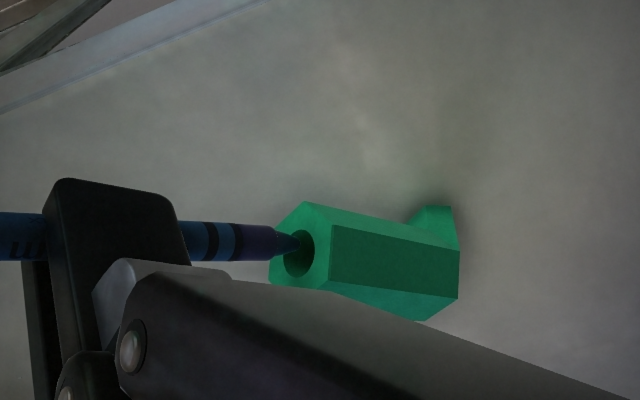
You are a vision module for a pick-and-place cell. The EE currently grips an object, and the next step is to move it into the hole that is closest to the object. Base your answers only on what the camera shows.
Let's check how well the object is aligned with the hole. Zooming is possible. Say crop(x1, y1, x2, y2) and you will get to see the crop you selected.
crop(190, 170, 360, 340)
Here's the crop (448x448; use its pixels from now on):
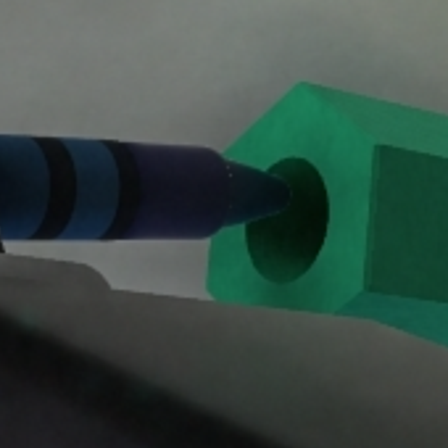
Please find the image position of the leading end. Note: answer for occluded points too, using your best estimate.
(285, 194)
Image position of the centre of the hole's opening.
(286, 220)
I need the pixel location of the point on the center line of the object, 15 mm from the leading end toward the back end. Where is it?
(144, 191)
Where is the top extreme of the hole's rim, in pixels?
(297, 157)
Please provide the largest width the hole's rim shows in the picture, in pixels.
128
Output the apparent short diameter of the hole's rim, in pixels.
81
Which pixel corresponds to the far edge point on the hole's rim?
(247, 212)
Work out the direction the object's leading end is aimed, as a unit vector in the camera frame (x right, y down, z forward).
[0.73, 0.06, 0.69]
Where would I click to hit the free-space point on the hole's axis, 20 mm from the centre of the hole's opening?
(92, 187)
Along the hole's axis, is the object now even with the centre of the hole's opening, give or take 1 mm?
yes
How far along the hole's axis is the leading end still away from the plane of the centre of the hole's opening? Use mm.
0.7 mm
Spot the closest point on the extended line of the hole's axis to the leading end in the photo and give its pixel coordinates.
(280, 219)
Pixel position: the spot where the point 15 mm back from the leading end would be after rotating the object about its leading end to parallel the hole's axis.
(142, 169)
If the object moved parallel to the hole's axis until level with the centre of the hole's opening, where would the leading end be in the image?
(291, 195)
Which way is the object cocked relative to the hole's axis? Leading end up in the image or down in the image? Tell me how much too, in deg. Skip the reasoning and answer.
7 degrees up
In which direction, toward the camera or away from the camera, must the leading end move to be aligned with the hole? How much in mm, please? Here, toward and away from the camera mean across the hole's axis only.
0.1 mm away
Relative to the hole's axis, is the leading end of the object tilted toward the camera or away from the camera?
away
